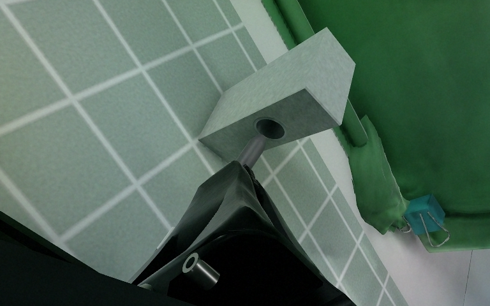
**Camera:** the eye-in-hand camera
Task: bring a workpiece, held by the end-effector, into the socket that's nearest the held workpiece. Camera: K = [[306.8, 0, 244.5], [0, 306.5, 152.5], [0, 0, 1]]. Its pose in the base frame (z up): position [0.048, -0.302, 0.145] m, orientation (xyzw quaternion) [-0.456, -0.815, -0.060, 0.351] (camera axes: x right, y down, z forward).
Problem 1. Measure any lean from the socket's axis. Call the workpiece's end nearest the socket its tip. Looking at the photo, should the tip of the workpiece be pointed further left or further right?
It should be pointed further left.
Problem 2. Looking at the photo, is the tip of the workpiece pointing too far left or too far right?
It's pointing too far right.
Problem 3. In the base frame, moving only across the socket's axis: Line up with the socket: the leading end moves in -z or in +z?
+z
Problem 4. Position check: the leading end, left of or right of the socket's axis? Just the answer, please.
left
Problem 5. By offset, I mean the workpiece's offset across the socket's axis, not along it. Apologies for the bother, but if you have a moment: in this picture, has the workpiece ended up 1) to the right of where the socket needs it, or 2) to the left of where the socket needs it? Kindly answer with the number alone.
2
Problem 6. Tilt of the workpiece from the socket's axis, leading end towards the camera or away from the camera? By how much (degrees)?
towards, 7.7°
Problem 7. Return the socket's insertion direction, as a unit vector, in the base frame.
[-1.00, 0.00, 0.00]
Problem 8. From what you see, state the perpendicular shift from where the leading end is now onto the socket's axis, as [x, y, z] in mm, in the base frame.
[0.0, 0.7, 2.4]
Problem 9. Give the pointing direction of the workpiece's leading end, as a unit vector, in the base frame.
[-0.97, 0.10, 0.22]
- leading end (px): (262, 136)
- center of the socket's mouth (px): (270, 129)
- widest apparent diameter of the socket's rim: 30 px
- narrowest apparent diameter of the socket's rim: 18 px
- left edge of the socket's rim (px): (256, 124)
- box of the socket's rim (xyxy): [256, 119, 284, 139]
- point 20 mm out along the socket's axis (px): (256, 164)
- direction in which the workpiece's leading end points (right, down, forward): [0.53, -0.76, 0.38]
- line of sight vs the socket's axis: 53.0°
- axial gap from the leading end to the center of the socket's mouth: 4.2 mm
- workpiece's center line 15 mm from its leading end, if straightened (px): (252, 162)
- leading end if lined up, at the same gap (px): (267, 136)
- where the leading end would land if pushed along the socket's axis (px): (265, 129)
